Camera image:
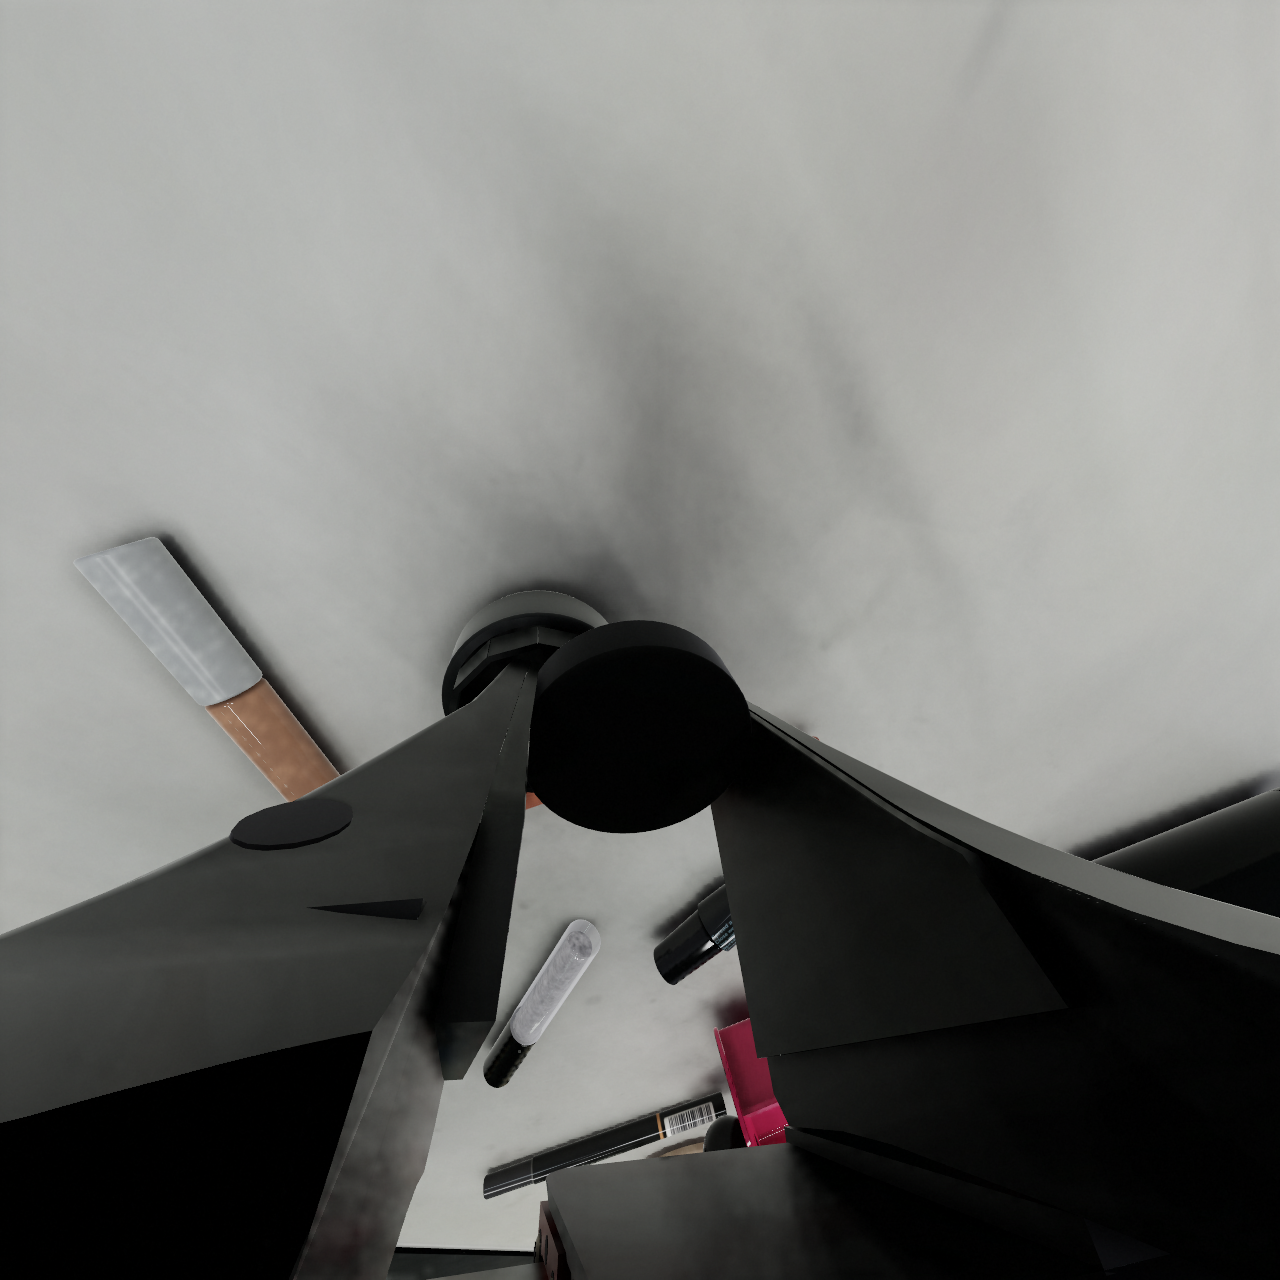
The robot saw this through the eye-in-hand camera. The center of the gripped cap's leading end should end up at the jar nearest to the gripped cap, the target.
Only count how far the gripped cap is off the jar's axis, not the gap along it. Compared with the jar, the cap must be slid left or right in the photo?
Left

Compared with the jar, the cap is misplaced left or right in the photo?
Right

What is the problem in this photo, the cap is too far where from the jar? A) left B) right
B

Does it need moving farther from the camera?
Yes.

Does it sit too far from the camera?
No.

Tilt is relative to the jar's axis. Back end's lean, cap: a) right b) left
b

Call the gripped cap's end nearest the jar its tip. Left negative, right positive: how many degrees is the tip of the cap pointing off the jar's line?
4°

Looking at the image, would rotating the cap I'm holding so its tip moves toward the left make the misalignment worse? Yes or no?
No
